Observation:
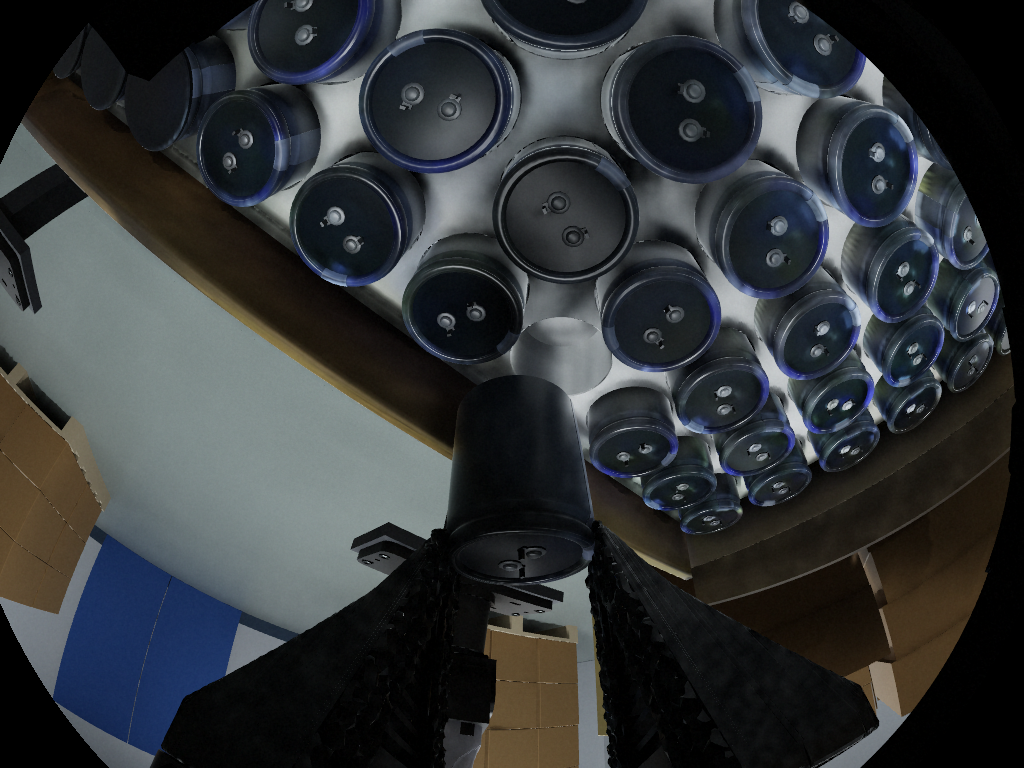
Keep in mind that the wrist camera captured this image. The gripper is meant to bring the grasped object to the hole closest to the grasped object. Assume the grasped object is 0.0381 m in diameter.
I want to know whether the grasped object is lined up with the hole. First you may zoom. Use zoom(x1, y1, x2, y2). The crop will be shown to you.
zoom(370, 260, 810, 700)
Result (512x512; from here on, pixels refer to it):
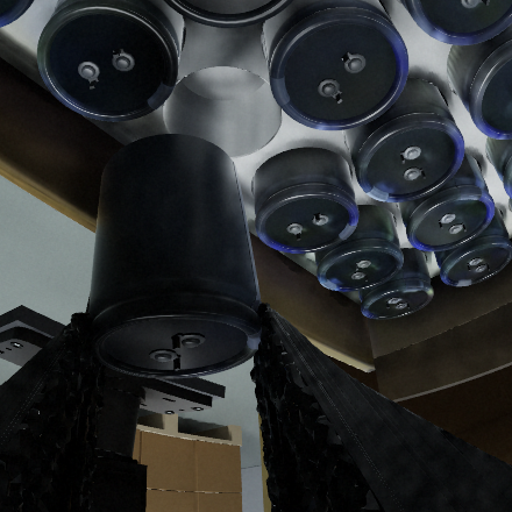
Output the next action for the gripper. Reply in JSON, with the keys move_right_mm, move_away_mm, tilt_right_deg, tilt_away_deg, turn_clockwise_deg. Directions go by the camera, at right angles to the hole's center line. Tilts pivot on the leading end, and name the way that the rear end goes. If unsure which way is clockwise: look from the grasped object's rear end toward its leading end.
{"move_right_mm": 14.5, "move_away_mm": 1.3, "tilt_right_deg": -7, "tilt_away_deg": 2, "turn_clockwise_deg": 0}
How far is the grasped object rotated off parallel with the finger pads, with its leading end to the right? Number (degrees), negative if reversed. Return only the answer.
-1
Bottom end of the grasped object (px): (169, 183)
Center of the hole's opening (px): (222, 116)
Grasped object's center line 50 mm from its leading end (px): (176, 352)
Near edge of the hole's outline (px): (228, 67)
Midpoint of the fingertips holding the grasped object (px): (176, 331)
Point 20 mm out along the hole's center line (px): (222, 159)
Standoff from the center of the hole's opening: 31.9 mm
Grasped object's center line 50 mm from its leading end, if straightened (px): (147, 354)
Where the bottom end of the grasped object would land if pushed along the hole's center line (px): (179, 110)
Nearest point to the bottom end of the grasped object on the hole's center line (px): (221, 189)
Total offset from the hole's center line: 14.6 mm
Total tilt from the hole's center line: 8°
